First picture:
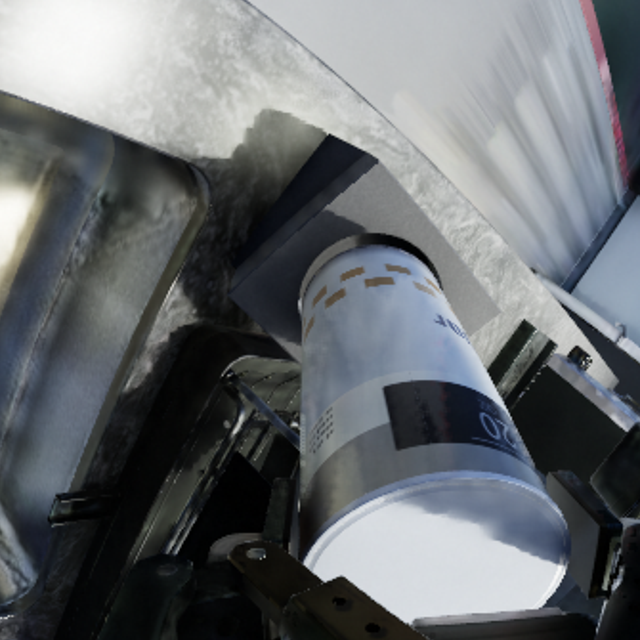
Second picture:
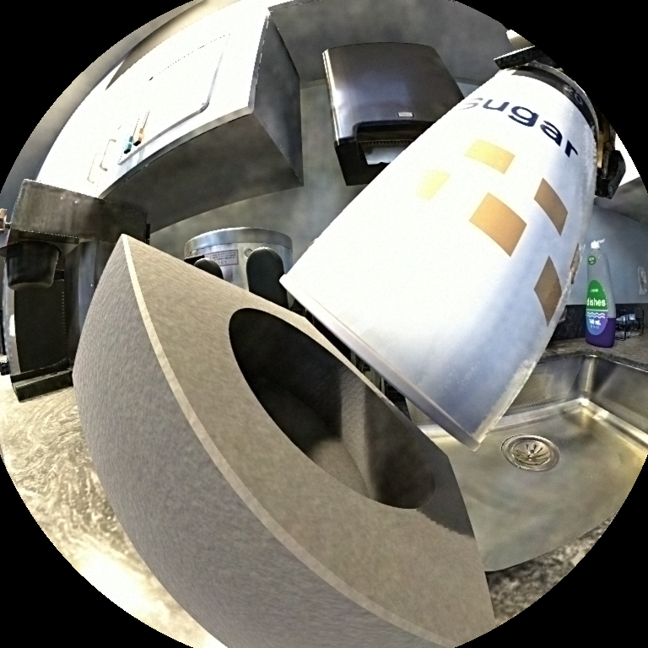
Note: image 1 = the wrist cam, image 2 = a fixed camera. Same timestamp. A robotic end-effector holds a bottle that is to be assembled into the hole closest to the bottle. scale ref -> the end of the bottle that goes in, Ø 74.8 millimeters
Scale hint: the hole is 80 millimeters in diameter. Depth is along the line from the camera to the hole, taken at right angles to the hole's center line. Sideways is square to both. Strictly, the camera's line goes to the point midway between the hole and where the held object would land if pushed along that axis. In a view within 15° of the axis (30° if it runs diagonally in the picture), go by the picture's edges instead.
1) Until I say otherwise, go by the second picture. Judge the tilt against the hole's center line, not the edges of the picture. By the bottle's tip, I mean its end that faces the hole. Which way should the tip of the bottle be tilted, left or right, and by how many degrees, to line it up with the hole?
Left, 2 degrees

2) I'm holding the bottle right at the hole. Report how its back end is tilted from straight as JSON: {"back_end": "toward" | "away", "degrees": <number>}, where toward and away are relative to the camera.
{"back_end": "away", "degrees": 3}

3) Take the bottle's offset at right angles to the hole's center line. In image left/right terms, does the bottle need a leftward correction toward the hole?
Yes

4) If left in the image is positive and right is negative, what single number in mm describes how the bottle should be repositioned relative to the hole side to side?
+1 mm
